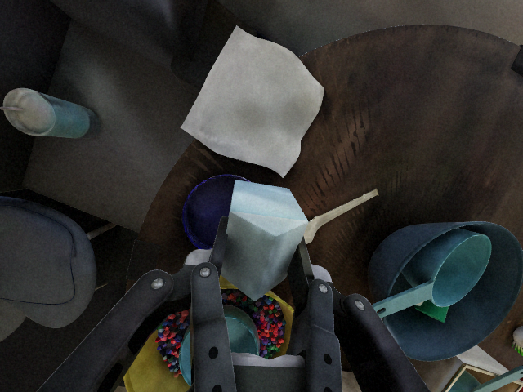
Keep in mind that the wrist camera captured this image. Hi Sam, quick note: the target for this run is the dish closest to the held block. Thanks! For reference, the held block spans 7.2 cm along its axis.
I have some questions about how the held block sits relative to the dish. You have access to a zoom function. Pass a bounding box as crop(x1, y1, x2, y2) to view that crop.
crop(70, 70, 320, 320)
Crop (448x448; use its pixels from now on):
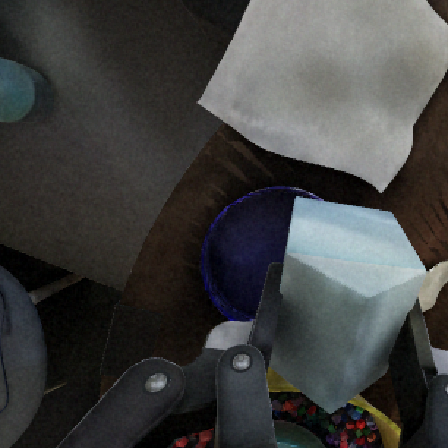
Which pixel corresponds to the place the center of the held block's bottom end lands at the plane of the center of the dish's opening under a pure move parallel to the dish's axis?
(328, 234)
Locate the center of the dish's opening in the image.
(279, 264)
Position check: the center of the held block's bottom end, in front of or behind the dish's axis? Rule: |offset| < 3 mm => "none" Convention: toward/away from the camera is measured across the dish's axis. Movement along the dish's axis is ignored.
in front
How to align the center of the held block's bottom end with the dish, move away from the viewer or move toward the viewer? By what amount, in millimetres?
away, 16 mm
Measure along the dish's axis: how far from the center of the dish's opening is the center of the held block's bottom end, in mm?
Unclear from this far: about 23 to 44 mm. A closer look would help.
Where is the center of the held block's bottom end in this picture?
(333, 248)
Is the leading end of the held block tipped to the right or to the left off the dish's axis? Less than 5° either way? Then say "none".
none
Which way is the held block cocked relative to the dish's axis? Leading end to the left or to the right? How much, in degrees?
right, 2°
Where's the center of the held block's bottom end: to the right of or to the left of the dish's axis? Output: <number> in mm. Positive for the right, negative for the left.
30
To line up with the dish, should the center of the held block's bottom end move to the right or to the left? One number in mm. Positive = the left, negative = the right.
30
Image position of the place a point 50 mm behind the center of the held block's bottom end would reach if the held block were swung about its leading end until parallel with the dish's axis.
(349, 287)
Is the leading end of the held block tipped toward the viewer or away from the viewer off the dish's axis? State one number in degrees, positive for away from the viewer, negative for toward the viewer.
-13
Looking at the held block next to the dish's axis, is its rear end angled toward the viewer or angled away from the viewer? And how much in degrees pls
away, 13°
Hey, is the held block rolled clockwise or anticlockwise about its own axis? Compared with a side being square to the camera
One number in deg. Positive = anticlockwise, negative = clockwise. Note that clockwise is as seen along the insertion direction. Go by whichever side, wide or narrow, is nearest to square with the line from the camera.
-20
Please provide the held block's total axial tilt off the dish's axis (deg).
13°
